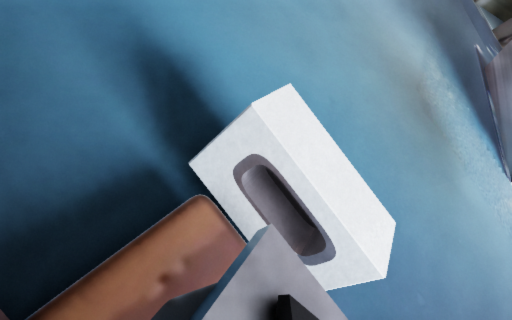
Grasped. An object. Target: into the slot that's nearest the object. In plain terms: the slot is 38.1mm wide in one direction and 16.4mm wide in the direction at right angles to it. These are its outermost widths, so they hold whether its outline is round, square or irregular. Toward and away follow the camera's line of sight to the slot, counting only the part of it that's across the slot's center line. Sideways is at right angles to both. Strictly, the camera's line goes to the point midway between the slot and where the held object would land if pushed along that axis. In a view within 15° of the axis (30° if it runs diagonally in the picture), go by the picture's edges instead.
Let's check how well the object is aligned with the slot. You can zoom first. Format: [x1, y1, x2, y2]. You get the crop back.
[160, 40, 440, 320]
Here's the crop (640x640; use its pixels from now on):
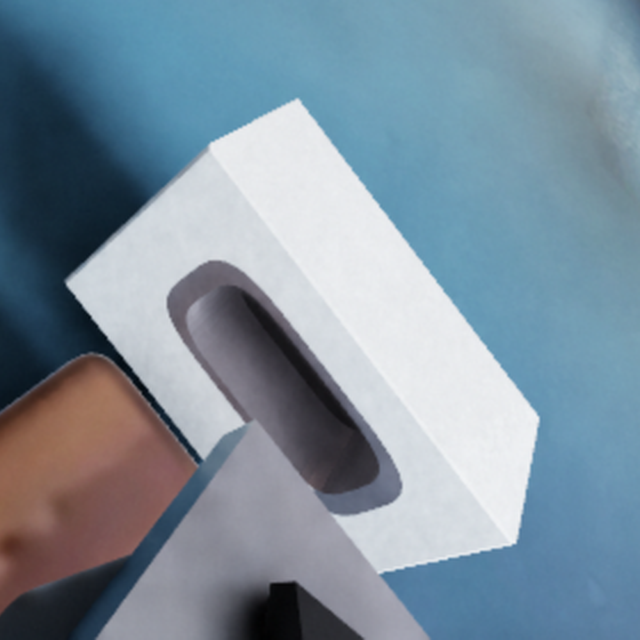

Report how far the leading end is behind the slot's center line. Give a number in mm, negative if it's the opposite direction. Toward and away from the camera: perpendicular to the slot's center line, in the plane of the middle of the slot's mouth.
22

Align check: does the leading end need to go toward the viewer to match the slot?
yes

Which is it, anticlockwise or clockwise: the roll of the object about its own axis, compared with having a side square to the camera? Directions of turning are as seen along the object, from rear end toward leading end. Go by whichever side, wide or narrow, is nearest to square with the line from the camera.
clockwise

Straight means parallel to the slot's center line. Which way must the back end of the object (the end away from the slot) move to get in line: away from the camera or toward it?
Toward it

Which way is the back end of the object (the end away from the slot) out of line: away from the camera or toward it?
Away from the camera

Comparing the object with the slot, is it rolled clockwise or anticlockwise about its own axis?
clockwise
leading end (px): [153, 425]
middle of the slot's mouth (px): [279, 393]
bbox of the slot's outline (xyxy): [186, 284, 379, 494]
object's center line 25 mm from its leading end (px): [44, 534]
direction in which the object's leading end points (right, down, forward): [0.59, -0.51, 0.62]
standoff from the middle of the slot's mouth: 3 mm
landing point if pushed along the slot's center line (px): [163, 414]
